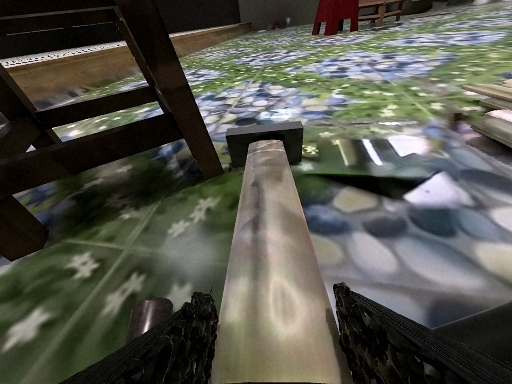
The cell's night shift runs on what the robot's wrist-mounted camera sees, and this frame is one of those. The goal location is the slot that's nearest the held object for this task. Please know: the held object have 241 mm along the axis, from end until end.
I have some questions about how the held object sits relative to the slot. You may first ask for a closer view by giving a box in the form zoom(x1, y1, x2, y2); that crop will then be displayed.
zoom(200, 110, 330, 240)
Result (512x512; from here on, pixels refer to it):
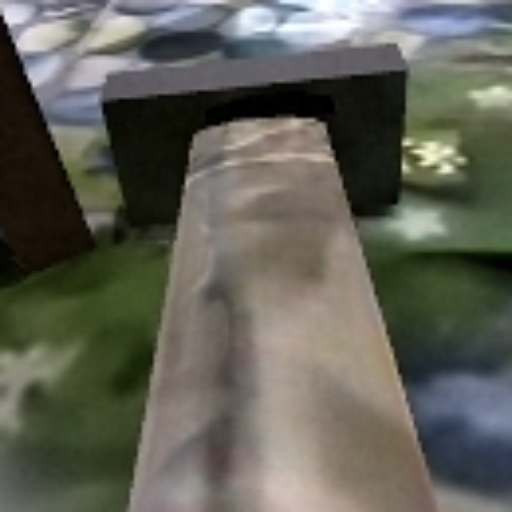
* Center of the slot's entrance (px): [269, 107]
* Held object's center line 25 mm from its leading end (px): [259, 154]
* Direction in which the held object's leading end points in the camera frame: [0.03, -0.53, 0.85]
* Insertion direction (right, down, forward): [0.00, -0.68, 0.73]

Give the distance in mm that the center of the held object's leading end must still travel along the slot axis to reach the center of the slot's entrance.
Can't tell exactly at this size: about 3 to 32 mm. A closer look would settle it.
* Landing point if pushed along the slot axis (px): [257, 119]

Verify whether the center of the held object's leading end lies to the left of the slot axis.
Yes

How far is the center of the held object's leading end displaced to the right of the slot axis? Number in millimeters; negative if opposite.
-5

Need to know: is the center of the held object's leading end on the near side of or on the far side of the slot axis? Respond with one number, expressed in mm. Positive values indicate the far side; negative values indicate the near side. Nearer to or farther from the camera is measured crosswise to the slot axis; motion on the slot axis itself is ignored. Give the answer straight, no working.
4

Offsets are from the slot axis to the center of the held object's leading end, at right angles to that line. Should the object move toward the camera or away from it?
toward

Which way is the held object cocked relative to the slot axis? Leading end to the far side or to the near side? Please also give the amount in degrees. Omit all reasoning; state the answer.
Far side, 11°
